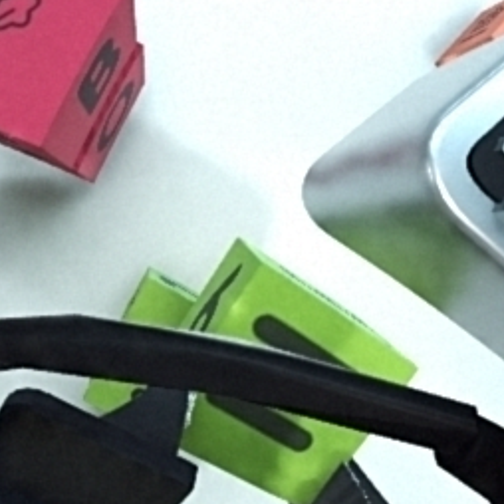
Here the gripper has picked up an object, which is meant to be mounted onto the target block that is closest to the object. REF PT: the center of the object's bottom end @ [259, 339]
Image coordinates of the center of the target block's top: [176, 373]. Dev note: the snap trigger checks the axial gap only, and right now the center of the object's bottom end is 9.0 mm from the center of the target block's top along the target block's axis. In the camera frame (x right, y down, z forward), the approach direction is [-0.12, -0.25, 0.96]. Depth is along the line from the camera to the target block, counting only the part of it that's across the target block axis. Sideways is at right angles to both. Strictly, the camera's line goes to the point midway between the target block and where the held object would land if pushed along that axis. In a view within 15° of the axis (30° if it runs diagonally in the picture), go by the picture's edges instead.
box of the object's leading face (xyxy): [156, 235, 358, 430]
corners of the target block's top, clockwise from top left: [149, 275], [273, 346], [202, 461], [81, 400]
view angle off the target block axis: 16 degrees
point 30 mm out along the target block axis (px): [181, 401]
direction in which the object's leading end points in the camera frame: [-0.08, -0.35, 0.94]
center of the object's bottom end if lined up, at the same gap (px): [178, 380]

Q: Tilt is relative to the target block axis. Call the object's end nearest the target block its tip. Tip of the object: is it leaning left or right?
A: Right.

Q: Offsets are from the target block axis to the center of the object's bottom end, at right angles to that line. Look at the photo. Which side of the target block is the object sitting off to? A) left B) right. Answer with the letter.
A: B

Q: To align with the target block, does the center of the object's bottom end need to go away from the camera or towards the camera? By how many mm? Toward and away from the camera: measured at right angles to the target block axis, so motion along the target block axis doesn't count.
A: 0.6 mm away
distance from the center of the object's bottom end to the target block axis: 30.0 mm
